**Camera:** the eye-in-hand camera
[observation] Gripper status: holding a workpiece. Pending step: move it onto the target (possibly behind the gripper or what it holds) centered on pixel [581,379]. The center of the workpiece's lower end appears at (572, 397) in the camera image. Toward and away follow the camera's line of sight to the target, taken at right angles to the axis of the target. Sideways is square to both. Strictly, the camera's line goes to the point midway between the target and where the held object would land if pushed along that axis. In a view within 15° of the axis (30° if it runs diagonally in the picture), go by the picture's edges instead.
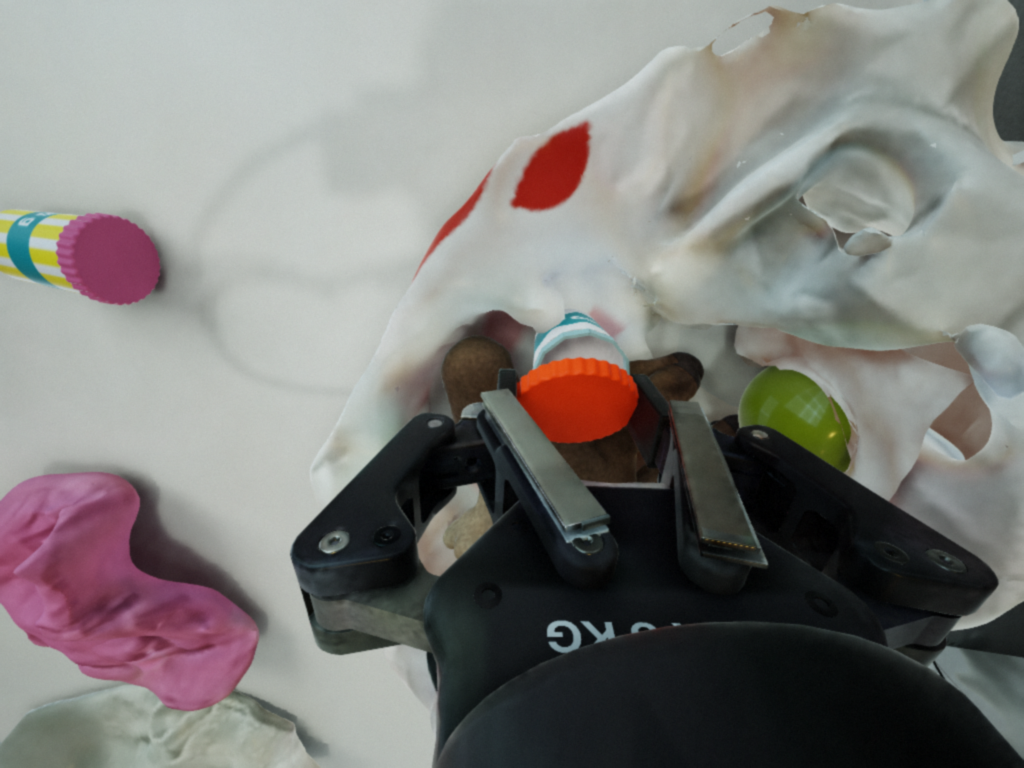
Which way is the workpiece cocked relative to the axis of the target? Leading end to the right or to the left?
Right
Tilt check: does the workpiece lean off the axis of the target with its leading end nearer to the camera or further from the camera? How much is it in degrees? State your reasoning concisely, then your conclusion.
If it were straight, the workpiece would be seen about 30° from end-on
It's seen about 55° from end-on
Its rear end leans 55 - 30 = 25° further from the camera, so its leading end points nearer to the camera
=> 25° nearer
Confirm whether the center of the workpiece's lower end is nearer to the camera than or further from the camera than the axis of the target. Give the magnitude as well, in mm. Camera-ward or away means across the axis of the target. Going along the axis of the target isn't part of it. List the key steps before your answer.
Leading end at (572, 397), target at (581, 379)
Gap along the axis ≈ 20.4 mm
Pushed straight on, it lands at (566, 376)
Its miss has a component of 7.2 px nearer to the camera
Scale that way ≈ 1.9 px/mm
Offset = 7.2 / 1.9 = 3.8 mm
=> 3.8 mm nearer
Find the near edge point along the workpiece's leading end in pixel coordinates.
(553, 359)
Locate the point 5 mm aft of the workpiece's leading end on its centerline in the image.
(573, 407)
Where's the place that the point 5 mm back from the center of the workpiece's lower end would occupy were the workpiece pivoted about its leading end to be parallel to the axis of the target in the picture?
(574, 403)
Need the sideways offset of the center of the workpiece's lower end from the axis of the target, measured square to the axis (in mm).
7.2
